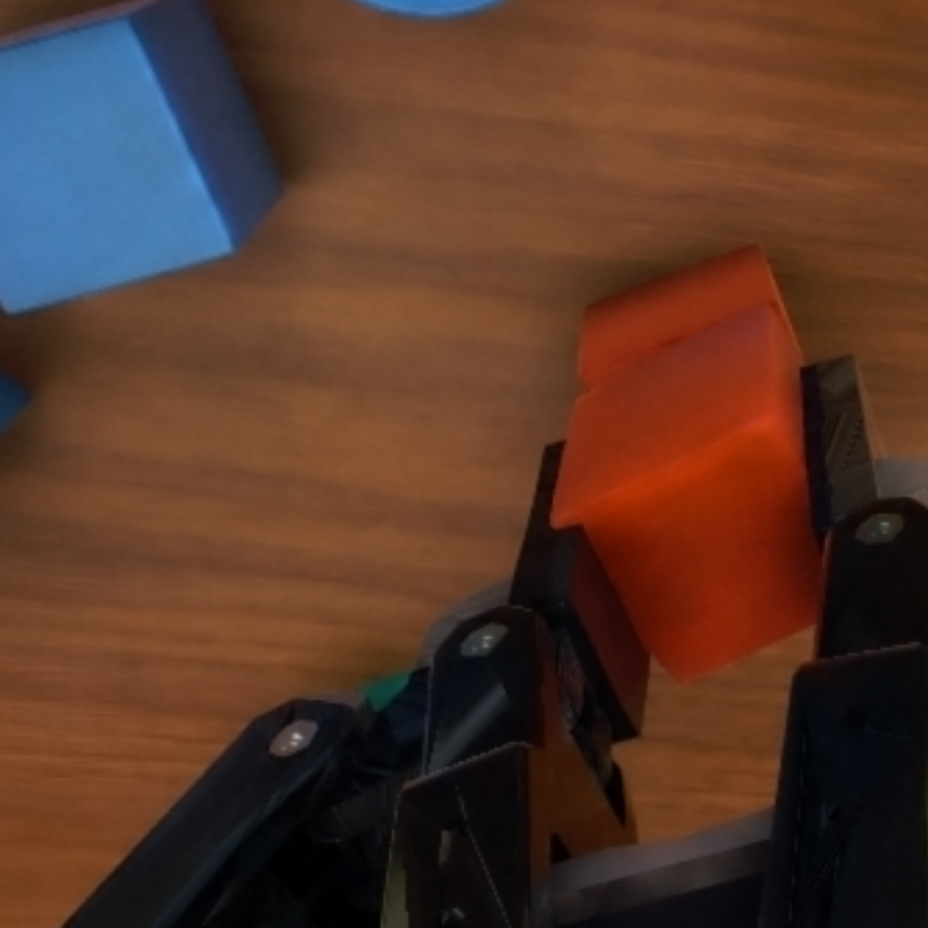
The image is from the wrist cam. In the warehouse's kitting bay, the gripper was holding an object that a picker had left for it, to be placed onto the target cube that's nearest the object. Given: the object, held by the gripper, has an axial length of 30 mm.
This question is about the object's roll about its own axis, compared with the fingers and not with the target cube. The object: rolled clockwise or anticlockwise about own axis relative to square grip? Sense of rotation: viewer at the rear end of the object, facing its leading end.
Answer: Anticlockwise

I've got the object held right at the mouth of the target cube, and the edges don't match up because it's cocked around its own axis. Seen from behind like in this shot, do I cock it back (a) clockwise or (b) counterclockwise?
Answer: a

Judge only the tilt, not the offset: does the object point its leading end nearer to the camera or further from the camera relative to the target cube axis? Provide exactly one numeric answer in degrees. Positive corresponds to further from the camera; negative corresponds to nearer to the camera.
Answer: -5

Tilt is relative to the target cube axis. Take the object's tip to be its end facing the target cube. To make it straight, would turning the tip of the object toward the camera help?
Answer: No

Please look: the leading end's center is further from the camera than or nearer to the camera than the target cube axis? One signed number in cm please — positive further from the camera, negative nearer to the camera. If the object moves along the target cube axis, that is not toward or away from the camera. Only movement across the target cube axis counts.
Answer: -0.13

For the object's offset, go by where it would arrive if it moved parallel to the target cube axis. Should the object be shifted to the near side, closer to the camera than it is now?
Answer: No

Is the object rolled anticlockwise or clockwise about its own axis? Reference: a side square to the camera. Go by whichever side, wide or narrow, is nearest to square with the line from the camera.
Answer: Anticlockwise

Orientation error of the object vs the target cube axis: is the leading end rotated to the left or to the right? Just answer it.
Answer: Right

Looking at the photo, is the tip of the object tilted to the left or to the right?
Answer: To the right.
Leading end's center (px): [723, 431]
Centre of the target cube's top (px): [716, 432]
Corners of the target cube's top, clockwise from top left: [573, 374], [779, 298], [848, 485], [657, 555]
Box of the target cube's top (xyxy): [573, 298, 848, 555]
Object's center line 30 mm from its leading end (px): [724, 561]
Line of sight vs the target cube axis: 25°
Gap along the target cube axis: 0.28 cm
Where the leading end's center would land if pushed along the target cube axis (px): [722, 422]
